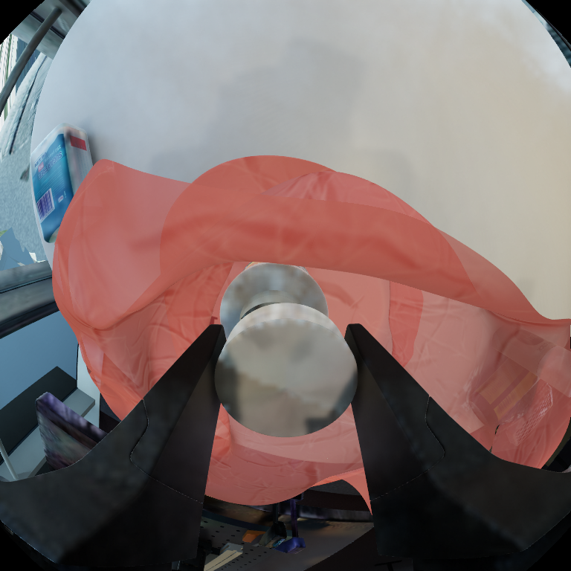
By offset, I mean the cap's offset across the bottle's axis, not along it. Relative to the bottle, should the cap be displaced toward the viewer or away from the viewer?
Away from the viewer
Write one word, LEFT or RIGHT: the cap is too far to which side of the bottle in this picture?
RIGHT
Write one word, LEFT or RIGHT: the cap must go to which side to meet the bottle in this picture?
LEFT
